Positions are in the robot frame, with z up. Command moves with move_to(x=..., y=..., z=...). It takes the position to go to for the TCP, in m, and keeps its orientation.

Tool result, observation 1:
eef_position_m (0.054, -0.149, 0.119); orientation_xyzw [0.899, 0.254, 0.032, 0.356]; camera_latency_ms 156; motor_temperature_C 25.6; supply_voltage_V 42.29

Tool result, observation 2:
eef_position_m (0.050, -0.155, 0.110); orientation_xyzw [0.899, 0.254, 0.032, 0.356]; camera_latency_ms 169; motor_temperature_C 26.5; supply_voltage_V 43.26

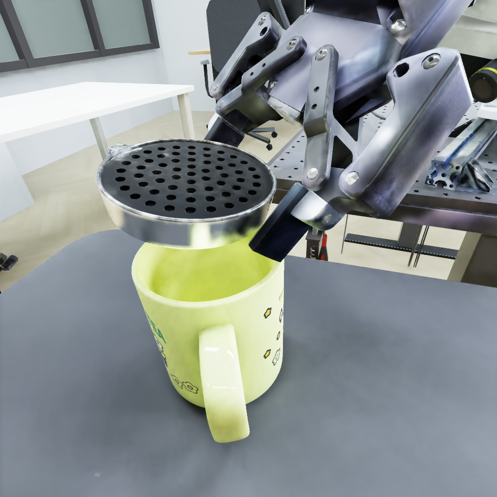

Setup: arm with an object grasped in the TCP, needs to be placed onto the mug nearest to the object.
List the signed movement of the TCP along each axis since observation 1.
(-0.004, -0.006, -0.009)
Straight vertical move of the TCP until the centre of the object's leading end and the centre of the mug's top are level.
move_to(x=0.050, y=-0.155, z=0.084)
